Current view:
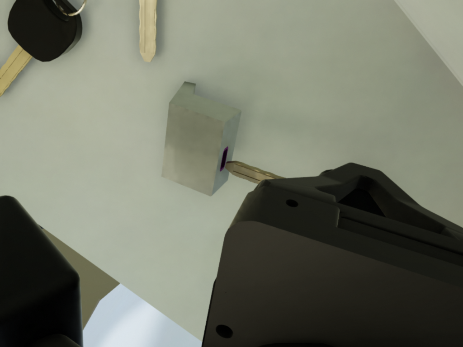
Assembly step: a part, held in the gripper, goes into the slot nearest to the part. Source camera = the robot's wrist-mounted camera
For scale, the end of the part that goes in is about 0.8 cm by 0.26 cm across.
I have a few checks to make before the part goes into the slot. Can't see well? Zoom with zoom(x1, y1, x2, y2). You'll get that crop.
zoom(180, 120, 280, 220)
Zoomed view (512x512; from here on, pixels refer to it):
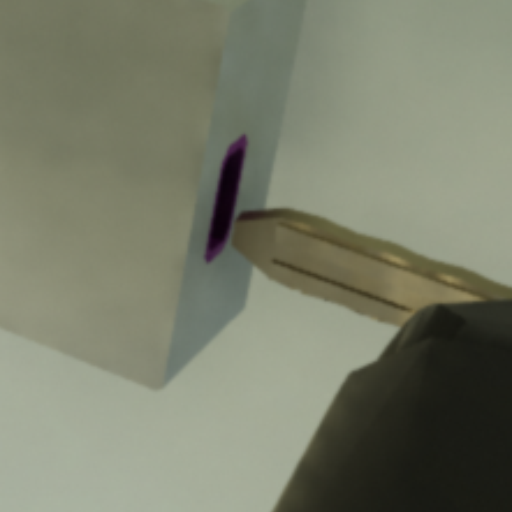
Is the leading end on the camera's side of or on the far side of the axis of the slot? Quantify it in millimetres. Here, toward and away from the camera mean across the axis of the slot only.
1.9 mm to the far side
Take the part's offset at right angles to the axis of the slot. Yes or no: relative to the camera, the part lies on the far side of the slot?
Yes
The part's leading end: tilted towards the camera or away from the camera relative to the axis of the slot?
towards
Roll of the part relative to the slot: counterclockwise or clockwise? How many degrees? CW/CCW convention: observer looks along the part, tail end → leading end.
12° counterclockwise
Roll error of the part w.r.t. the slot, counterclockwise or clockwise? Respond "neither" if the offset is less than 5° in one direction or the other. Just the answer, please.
counterclockwise
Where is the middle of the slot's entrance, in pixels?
(226, 199)
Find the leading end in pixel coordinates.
(236, 228)
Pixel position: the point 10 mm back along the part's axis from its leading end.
(339, 265)
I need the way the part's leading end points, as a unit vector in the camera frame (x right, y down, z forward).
[-0.92, -0.34, 0.21]
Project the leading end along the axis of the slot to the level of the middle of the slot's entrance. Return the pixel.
(223, 223)
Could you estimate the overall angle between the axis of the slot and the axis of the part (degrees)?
4
